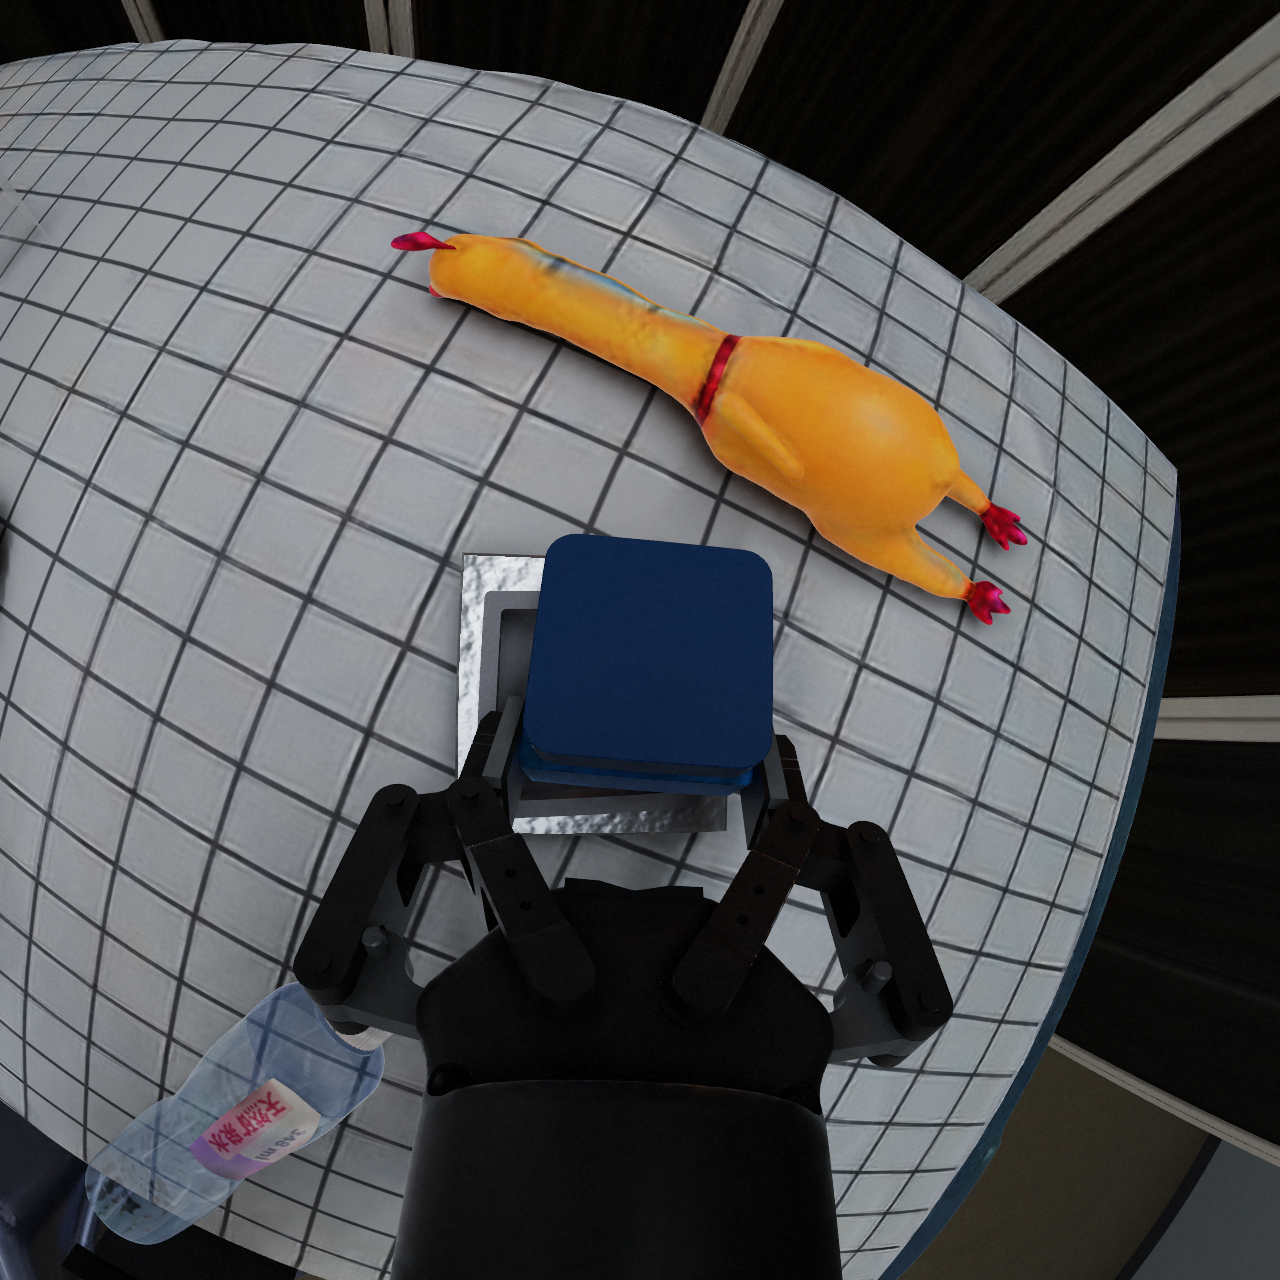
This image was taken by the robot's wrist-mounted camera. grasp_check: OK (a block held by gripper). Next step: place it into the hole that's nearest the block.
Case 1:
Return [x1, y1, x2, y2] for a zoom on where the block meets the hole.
[510, 510, 950, 950]
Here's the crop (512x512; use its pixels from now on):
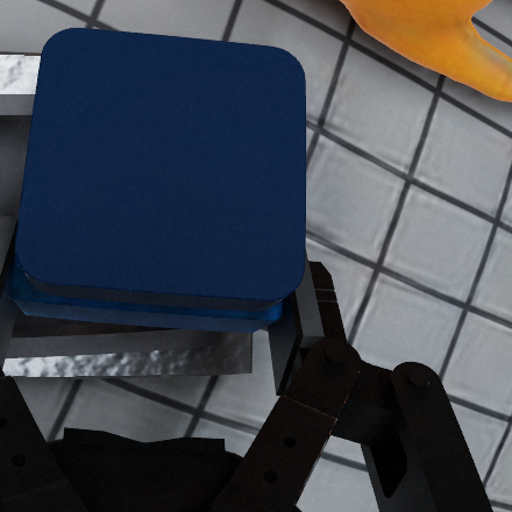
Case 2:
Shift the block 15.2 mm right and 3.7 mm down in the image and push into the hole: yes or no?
No. That move goes the wrong way. Swing the block's rear end 7° right and 15° down in the image, pivoting on its leading end. Twist it 8° counterclockwise, as seen from its rear end. Move the block 15.2 mm left and 3.7 mm down in the image. Then slide it straight in.
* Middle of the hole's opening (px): (92, 226)
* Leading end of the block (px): (153, 214)
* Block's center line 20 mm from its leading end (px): (158, 194)
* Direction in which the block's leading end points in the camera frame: [-0.06, 0.34, 0.94]
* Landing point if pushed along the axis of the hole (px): (140, 214)
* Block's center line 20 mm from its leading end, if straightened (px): (168, 215)
